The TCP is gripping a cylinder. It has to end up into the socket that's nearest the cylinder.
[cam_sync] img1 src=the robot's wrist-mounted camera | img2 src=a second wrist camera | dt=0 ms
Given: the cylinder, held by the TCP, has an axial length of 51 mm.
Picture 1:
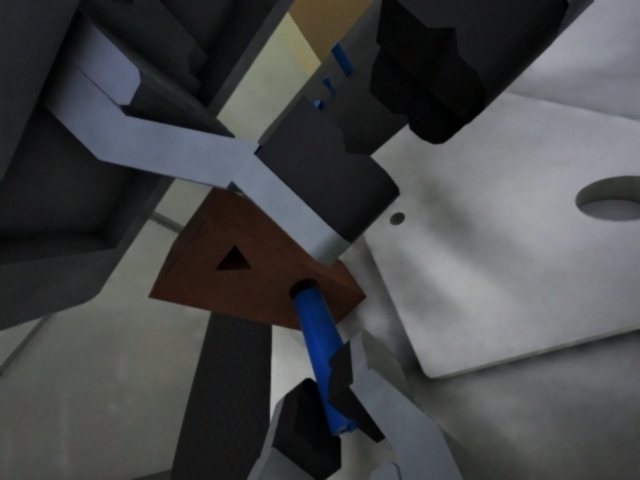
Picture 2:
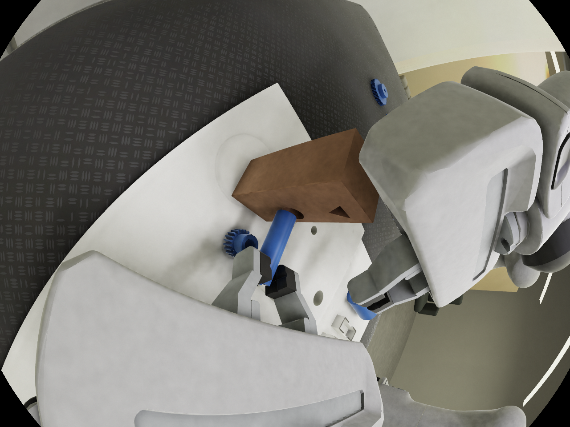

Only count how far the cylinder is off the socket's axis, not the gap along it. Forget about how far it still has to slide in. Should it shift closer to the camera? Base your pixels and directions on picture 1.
Yes
